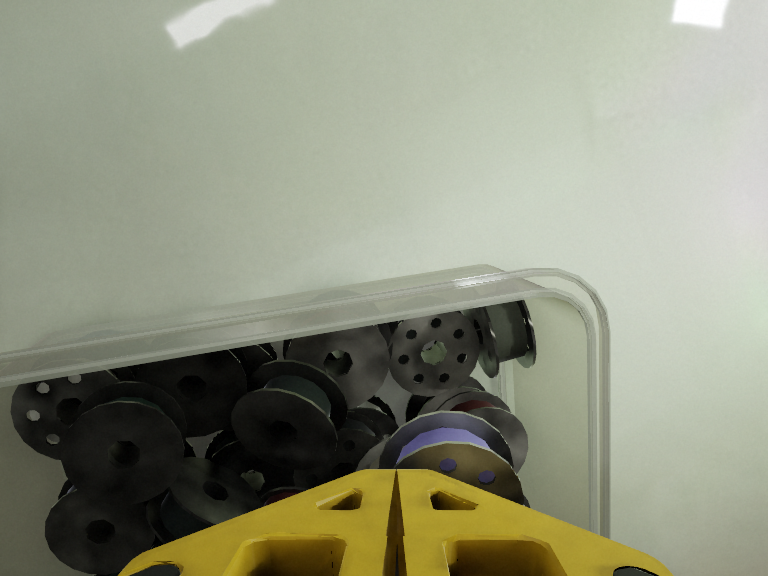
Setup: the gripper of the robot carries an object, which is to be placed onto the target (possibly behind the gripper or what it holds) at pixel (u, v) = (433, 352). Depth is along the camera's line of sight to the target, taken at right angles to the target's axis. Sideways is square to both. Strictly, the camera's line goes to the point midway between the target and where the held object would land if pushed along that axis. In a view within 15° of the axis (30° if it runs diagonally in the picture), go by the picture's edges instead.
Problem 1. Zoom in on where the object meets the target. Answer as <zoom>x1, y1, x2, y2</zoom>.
<zoom>260, 210, 590, 540</zoom>
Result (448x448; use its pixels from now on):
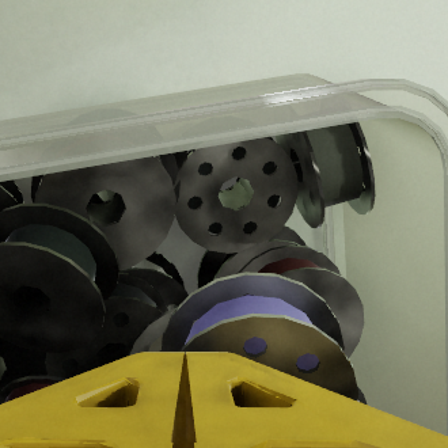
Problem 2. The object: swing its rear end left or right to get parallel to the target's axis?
Right
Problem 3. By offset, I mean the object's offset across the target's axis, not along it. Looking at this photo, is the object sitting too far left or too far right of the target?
It's sitting too far left.
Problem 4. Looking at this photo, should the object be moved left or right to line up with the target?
It should be moved right.
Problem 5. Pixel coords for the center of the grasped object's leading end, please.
x=251, y=351
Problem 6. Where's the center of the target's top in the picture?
x=236, y=193
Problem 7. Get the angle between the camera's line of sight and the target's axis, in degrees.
27 deg
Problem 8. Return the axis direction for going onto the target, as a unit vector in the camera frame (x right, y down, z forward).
[-0.19, -0.29, 0.94]
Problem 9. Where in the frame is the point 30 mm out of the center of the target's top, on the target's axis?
x=296, y=280
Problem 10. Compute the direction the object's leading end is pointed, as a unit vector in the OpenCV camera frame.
[-0.01, -0.35, 0.94]
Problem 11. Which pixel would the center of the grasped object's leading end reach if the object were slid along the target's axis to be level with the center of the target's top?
x=176, y=204
